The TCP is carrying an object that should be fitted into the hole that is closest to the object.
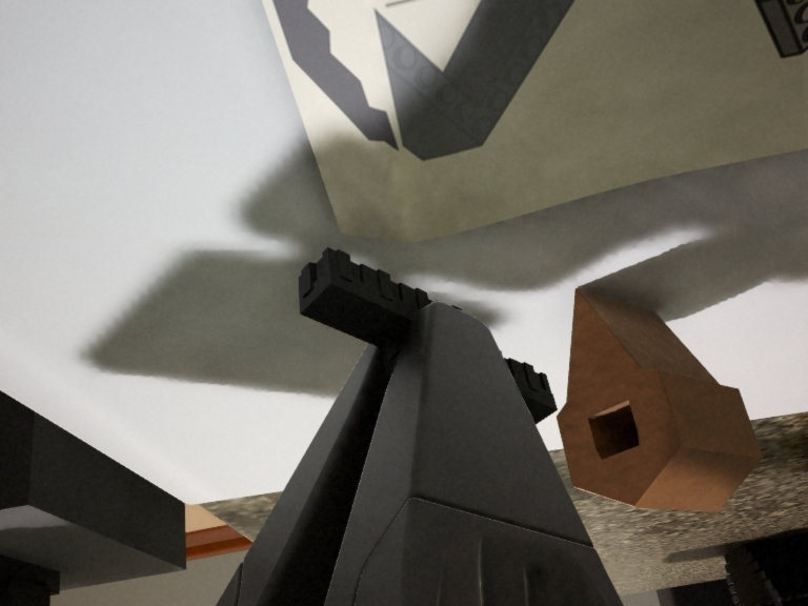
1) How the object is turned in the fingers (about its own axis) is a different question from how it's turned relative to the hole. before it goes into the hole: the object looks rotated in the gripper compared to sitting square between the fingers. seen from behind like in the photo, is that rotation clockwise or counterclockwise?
counterclockwise

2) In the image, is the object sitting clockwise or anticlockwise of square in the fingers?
anticlockwise

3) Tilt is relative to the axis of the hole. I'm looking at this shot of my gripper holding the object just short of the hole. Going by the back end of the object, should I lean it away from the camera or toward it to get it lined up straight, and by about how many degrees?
Toward the camera, 3.7°

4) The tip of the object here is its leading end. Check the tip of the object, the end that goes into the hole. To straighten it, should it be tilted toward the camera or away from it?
Away from it

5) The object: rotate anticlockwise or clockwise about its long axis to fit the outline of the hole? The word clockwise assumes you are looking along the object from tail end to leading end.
Clockwise

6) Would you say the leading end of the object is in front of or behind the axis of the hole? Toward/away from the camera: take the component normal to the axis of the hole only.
In front

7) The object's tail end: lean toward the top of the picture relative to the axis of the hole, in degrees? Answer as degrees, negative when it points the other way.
10.5

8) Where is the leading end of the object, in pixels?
(537,404)

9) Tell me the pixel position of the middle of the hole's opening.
(613,430)

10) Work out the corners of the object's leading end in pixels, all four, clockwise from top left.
(517,397), (548,374), (559,410), (526,433)

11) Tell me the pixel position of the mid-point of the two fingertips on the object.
(427,324)

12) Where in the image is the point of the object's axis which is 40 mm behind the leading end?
(327,313)

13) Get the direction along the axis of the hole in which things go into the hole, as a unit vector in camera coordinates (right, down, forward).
[0.77, 0.18, 0.61]

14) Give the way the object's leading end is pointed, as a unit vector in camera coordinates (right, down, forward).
[0.77, 0.36, 0.53]

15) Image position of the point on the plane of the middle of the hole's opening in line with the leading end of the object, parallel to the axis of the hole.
(618,416)

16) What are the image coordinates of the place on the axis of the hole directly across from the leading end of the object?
(532,419)

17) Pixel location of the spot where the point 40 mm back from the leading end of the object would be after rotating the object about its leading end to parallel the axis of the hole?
(324,370)
